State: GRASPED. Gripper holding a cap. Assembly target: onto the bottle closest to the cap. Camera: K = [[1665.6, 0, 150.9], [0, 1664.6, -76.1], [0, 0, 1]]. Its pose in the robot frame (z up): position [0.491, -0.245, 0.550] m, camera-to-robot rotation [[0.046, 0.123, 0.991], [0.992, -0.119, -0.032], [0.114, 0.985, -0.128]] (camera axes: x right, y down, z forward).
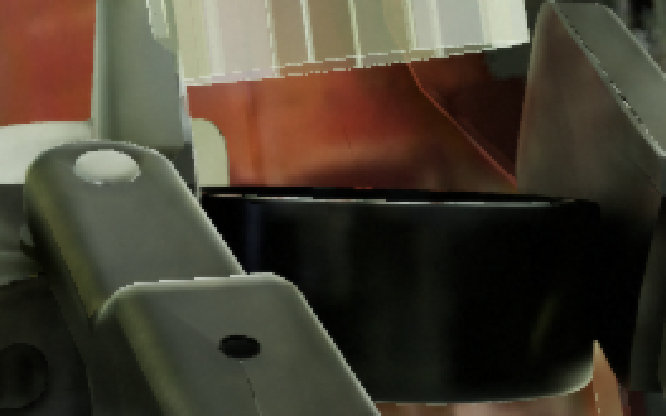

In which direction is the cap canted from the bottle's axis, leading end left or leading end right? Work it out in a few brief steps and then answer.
Leading end at (371, 192)
10 mm back along its center line: (369, 303)
If it were straight, that would be at (385, 302)
The difference has a component of 15.9 px left
At about 11.03 px/mm, that's 15.9 / 11.03 = 1.4 mm
Its rear end leans asin(1.4 / 10) = 8° that way, so its leading end points right
So: Right
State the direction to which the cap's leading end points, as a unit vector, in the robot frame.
[0.00, 0.14, -0.99]
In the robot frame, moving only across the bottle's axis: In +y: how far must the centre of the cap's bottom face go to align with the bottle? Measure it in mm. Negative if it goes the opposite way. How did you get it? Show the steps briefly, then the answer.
Move right ≈ -1.6 mm, along [-0.07, 1.00, 0.00]
Move away from the camera ≈ 0.0 mm, along [1.00, 0.07, 0.00]
y: -1.6 × 1.0 + 0.0 × 0.07 = -1.6 mm
So: -1.6
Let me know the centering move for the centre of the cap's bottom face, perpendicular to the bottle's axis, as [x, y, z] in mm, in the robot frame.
[0.1, -1.6, 0.0]
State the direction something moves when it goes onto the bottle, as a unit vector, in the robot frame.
[0.00, 0.00, -1.00]
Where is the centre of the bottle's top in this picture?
(337, 65)
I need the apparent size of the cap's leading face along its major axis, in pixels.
447
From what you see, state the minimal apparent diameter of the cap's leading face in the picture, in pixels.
17
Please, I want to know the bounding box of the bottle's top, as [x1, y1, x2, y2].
[155, 41, 525, 86]
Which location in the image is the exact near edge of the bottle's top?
(335, 58)
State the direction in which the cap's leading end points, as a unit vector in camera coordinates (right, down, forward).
[0.03, -0.99, 0.12]
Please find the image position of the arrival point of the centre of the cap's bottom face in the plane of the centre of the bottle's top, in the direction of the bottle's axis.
(354, 63)
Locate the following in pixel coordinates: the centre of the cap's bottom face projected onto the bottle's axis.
(353, 194)
